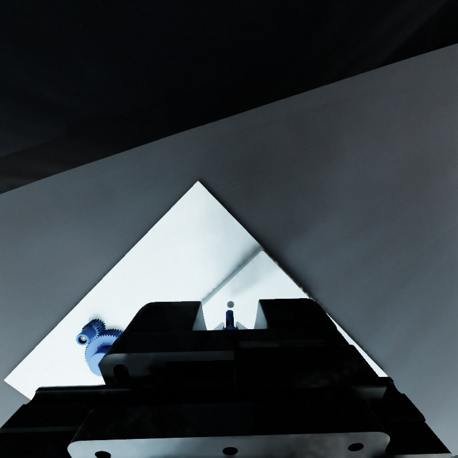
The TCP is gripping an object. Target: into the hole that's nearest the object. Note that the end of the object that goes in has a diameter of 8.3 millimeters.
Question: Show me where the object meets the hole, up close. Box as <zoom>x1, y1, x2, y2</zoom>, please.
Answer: <zoom>180, 260, 280, 360</zoom>
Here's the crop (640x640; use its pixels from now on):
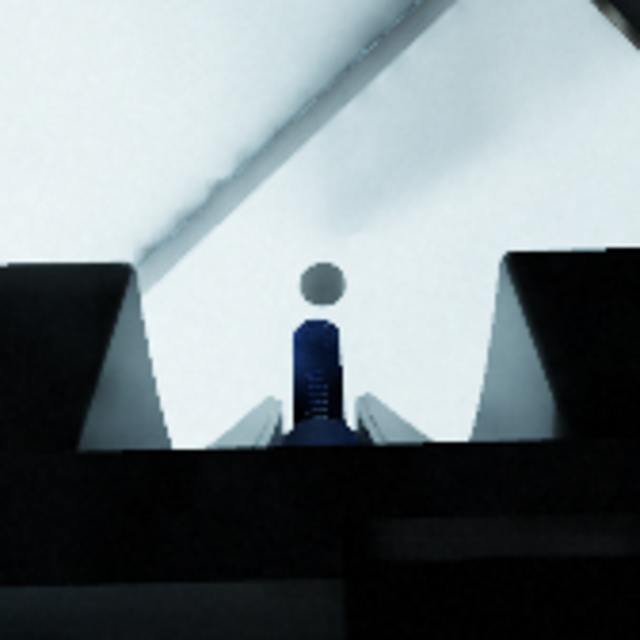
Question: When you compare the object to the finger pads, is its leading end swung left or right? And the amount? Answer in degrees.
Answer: left, 1 degree
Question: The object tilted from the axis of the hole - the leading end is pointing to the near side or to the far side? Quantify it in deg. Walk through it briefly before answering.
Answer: Leading end at (316, 335)
10 mm back along its center line: (317, 387)
If it were straight, that would be at (317, 378)
The difference has a component of 9.4 px to the far side
At about 5.72 px/mm, that's 9.4 / 5.72 = 1.6 mm
Its back end leans asin(1.6 / 10) = 9° that way, so its leading end points to the near side
Final answer: near side, 9 degrees
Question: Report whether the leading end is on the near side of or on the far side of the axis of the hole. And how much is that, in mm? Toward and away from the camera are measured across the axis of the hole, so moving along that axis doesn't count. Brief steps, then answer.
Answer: Leading end at (316, 335), hole at (322, 284)
Gap along the axis ≈ 18.8 mm
Pushed straight in, it lands at (313, 267)
Its miss has a component of 17.7 px to the near side
Scale that way ≈ 4.86 px/mm
Offset = 17.7 / 4.86 = 3.6 mm
Final answer: near side, 3.6 mm
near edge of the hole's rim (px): (321, 262)
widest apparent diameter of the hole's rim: 47 px
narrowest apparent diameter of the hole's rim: 43 px
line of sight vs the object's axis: 46 degrees
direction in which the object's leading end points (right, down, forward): [-0.02, -0.28, 0.96]
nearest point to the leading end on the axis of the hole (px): (325, 354)
